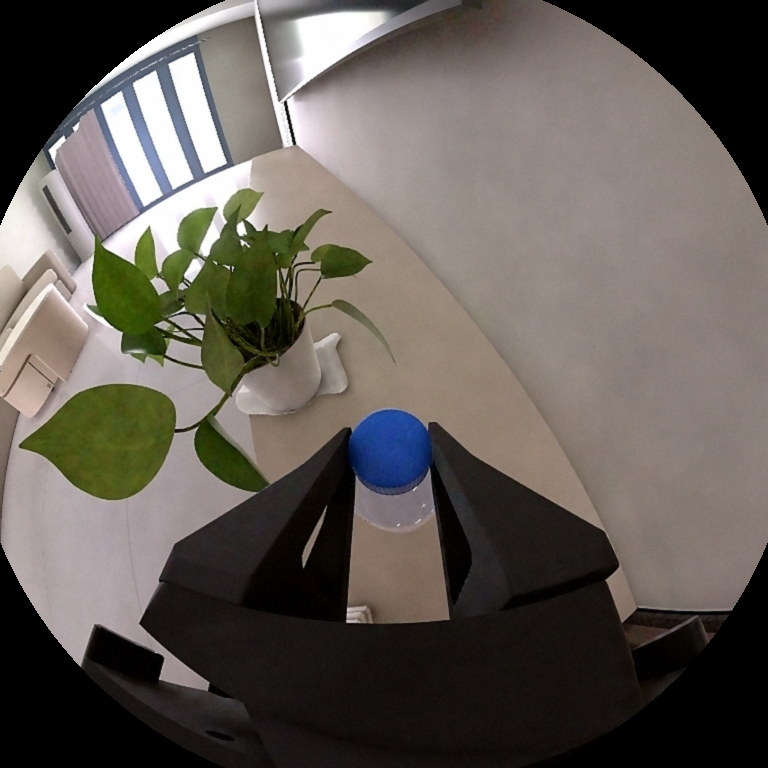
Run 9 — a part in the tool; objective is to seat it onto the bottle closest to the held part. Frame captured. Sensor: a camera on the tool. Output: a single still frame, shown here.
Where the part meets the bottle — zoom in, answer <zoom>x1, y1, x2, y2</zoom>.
<zoom>290, 340, 480, 530</zoom>
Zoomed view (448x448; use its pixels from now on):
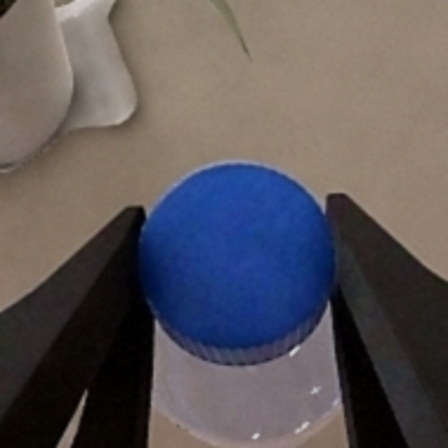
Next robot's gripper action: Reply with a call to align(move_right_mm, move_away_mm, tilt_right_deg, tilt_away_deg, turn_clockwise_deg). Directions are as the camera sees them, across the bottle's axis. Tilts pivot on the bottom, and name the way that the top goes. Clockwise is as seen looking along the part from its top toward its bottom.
align(0.3, 10.5, 0, 1, 0)
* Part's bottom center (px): [239, 275]
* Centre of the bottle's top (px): [232, 225]
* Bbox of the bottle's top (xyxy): [158, 159, 307, 297]
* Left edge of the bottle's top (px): [158, 238]
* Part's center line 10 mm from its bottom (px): [236, 256]
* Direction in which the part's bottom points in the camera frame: [0.07, 0.52, 0.85]
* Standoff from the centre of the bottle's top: 4.6 mm
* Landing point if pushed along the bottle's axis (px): [240, 284]
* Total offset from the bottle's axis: 10.5 mm
